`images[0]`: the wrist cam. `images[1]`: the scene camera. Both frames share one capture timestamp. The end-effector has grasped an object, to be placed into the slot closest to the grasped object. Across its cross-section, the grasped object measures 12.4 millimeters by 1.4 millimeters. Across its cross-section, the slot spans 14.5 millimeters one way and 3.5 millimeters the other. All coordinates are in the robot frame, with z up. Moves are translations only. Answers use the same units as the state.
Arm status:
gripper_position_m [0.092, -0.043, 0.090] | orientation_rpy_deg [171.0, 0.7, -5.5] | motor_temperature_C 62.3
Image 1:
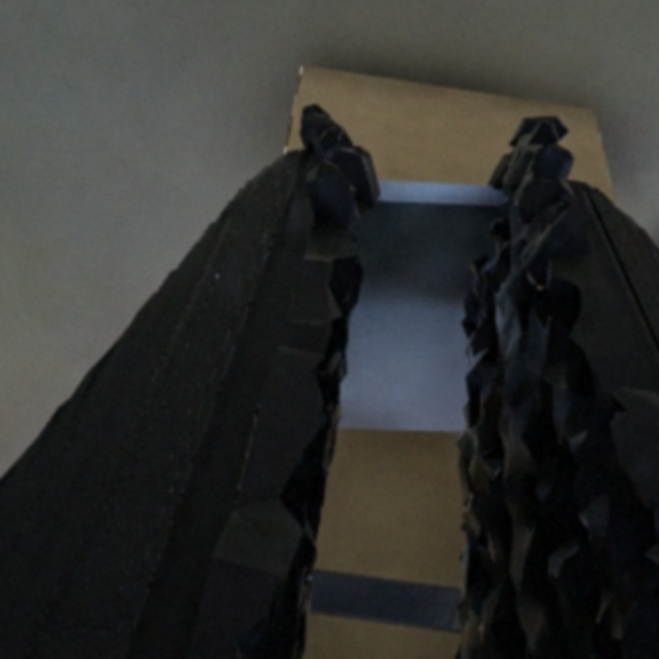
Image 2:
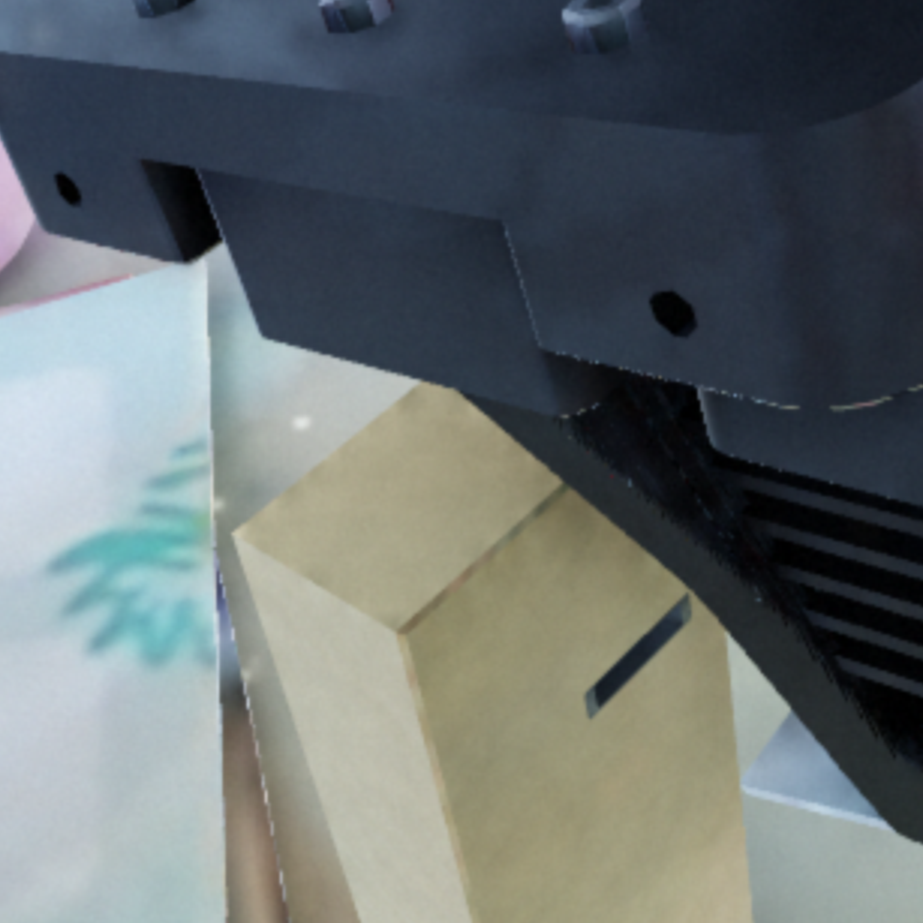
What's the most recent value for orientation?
[171.0, 0.7, -5.5]
